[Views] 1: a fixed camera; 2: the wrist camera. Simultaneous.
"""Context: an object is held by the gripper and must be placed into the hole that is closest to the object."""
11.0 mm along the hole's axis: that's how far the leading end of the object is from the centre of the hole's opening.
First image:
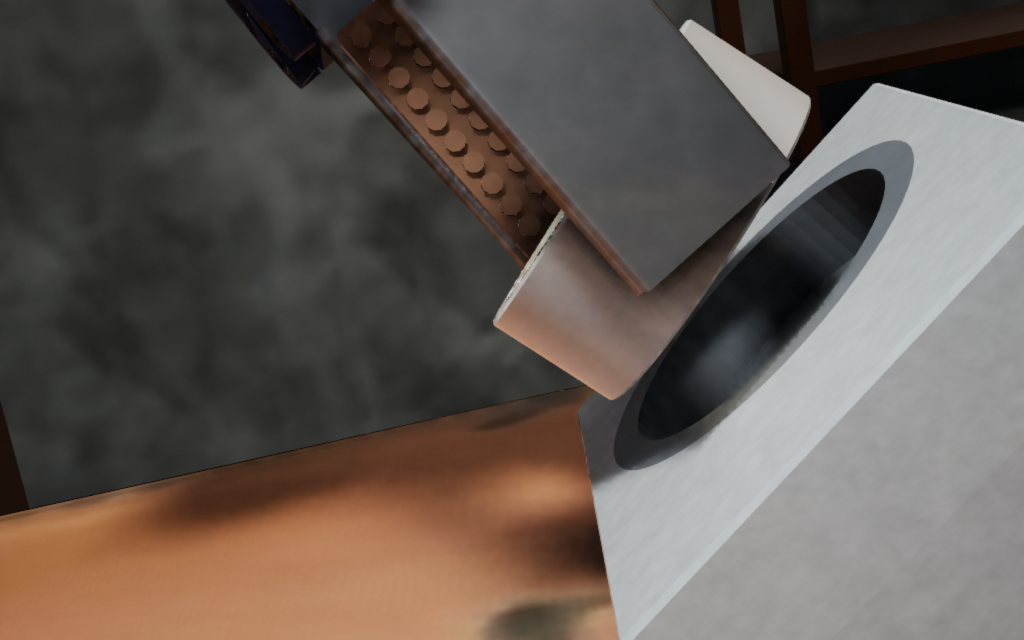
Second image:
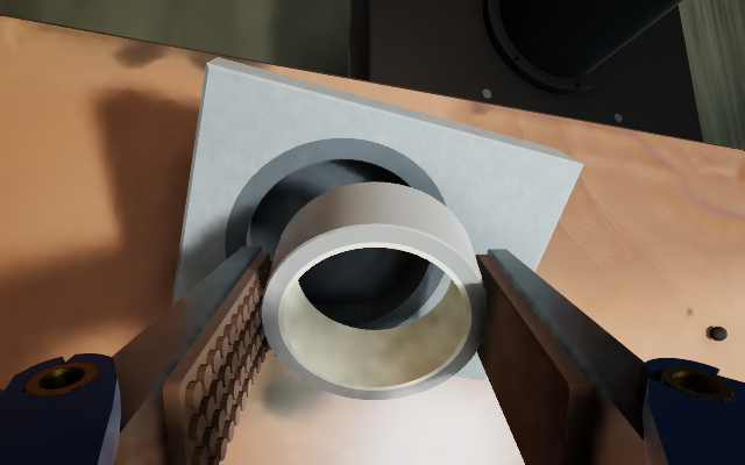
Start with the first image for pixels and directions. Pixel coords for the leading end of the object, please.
[708, 250]

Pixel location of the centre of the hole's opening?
[756, 302]

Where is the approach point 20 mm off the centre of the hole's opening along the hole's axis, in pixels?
[644, 205]

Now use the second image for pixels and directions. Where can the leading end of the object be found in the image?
[374, 270]

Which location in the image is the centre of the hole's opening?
[341, 249]

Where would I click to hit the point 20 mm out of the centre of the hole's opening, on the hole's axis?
[348, 290]

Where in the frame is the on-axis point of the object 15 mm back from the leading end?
[374, 312]

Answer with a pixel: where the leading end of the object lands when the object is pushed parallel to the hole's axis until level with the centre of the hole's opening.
[368, 250]

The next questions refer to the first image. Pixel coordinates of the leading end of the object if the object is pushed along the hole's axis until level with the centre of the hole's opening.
[771, 305]

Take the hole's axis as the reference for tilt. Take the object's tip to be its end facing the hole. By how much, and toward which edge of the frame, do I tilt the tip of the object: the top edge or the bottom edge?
8.3° toward the bottom edge

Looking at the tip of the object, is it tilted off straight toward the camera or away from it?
Toward

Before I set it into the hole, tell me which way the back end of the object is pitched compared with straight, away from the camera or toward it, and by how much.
Away from the camera by 5.7°

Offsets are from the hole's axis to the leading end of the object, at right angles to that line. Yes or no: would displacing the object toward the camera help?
No
